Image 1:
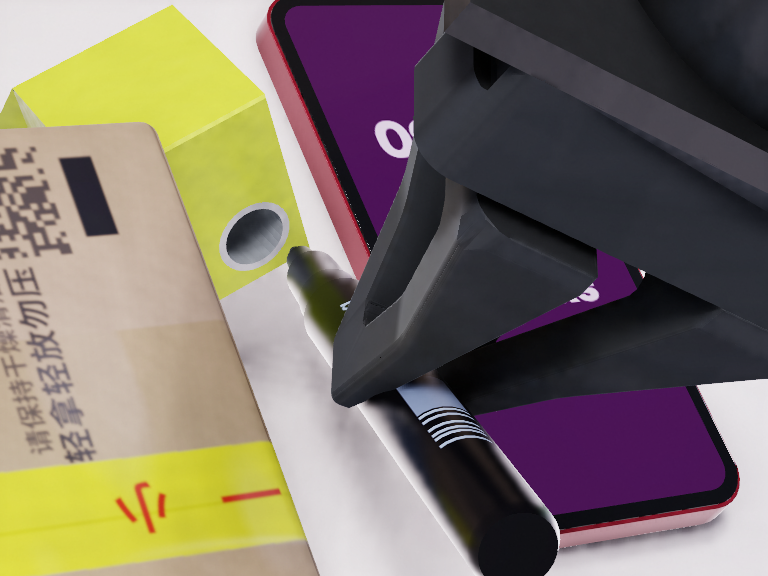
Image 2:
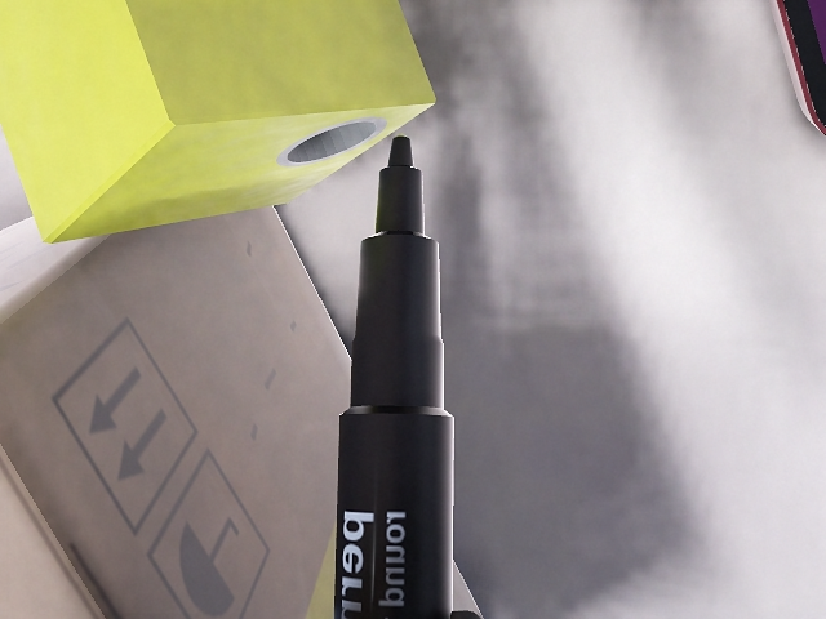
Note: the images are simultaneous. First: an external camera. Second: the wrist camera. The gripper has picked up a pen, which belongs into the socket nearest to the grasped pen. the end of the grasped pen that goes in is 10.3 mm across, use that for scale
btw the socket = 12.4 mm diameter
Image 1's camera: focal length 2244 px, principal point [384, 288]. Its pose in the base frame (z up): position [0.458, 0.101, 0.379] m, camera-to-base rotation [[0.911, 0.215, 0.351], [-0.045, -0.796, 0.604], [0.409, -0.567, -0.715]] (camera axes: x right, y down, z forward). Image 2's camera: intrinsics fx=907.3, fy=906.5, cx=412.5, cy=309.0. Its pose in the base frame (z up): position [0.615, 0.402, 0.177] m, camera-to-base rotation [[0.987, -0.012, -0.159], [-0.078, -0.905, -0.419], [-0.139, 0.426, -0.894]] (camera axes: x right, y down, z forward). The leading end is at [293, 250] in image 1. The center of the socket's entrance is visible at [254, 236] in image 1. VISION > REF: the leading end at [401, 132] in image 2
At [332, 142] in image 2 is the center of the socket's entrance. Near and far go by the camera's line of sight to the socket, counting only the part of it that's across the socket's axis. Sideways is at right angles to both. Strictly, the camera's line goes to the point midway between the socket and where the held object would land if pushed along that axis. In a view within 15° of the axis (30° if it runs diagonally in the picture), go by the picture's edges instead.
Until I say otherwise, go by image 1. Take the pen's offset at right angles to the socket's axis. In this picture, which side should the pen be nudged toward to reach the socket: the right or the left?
It should be nudged toward the left.
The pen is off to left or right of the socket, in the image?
Right
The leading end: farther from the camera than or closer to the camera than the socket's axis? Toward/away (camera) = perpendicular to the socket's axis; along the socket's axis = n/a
Farther
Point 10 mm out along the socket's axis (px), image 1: [279, 263]
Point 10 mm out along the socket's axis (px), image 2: [359, 213]
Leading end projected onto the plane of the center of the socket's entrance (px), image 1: [288, 245]
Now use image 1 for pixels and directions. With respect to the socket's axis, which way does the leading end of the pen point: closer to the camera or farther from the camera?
Farther
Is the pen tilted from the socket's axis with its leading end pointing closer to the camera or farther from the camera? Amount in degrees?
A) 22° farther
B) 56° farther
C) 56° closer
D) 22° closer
A
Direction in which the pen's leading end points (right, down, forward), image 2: [0.01, -0.99, 0.17]
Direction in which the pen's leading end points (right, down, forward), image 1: [-0.27, -0.33, 0.90]
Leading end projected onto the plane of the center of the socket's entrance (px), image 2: [396, 118]
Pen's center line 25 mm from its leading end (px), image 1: [325, 292]
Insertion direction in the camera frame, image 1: [-0.52, -0.52, 0.68]
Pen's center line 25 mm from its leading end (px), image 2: [398, 321]
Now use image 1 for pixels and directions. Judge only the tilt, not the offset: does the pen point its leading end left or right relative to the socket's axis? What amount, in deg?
3° right
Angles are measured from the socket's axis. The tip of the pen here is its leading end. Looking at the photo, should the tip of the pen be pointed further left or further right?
It should be pointed further left.
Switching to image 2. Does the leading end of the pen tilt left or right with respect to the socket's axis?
Right
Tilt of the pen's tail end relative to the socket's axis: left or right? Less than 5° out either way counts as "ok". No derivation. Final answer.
Left
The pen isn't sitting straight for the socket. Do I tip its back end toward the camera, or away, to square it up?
Away
